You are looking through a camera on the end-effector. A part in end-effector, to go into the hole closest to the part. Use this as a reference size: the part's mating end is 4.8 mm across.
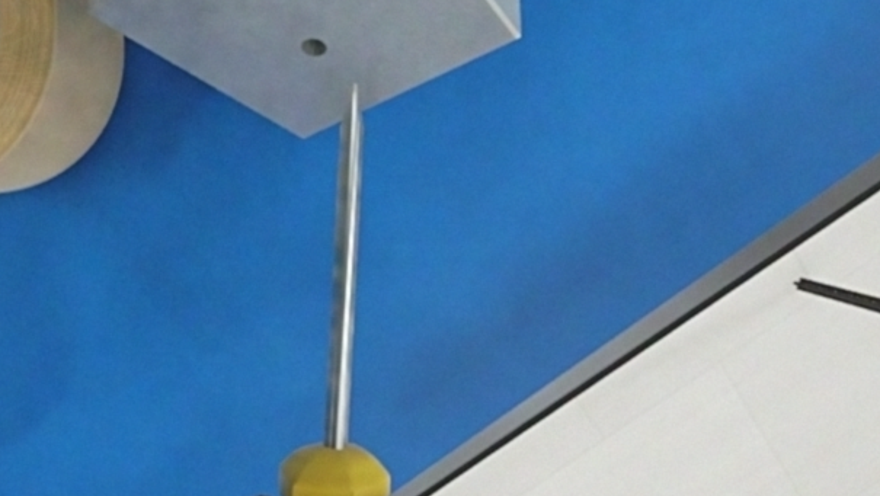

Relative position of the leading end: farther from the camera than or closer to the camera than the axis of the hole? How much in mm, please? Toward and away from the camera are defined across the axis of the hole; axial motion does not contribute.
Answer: 2 mm closer

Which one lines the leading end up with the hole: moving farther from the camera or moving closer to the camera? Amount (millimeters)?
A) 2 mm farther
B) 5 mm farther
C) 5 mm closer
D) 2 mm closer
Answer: A

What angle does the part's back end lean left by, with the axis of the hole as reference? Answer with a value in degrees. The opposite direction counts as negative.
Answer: 0

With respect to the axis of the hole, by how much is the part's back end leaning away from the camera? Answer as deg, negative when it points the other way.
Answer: 12

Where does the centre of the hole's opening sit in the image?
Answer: (314, 47)

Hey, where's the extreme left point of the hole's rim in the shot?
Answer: (300, 46)

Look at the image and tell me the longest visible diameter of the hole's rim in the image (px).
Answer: 26

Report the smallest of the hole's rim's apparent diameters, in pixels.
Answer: 18

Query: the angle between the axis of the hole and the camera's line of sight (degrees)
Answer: 51

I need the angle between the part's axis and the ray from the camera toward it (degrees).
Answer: 66

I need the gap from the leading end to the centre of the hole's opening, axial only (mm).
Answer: 10

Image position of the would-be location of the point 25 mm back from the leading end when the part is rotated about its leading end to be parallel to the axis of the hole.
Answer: (349, 195)

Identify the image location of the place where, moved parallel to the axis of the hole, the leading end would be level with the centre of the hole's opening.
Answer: (356, 43)
